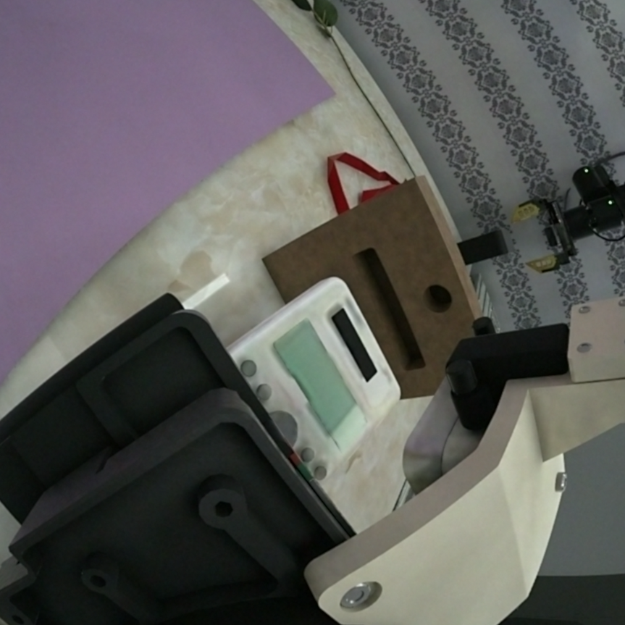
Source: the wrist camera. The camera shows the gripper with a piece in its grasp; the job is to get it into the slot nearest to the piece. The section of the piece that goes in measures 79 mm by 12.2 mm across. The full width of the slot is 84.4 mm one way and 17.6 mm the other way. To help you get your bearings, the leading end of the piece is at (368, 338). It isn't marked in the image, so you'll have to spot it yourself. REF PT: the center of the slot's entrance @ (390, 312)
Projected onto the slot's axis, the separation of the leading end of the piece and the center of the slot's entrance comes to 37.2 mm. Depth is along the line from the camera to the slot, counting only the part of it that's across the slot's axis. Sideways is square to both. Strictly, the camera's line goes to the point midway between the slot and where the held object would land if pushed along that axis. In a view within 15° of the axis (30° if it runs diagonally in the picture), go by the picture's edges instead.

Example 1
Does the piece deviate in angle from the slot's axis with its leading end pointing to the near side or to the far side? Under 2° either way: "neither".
near side
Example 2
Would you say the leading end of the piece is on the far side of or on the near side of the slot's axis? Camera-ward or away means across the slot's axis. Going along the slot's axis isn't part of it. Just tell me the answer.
near side
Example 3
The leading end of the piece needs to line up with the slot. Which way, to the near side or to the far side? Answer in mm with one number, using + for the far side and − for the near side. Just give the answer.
+2.1
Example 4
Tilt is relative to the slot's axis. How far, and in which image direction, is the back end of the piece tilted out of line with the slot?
3° to the left
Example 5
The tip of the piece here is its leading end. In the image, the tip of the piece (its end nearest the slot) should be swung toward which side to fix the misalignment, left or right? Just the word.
left
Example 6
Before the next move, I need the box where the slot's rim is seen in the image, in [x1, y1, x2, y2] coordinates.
[350, 245, 427, 371]
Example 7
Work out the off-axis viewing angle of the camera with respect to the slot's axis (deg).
33
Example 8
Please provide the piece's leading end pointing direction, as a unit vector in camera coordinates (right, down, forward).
[0.67, -0.55, 0.50]
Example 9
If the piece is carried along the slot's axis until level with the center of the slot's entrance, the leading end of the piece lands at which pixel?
(393, 310)
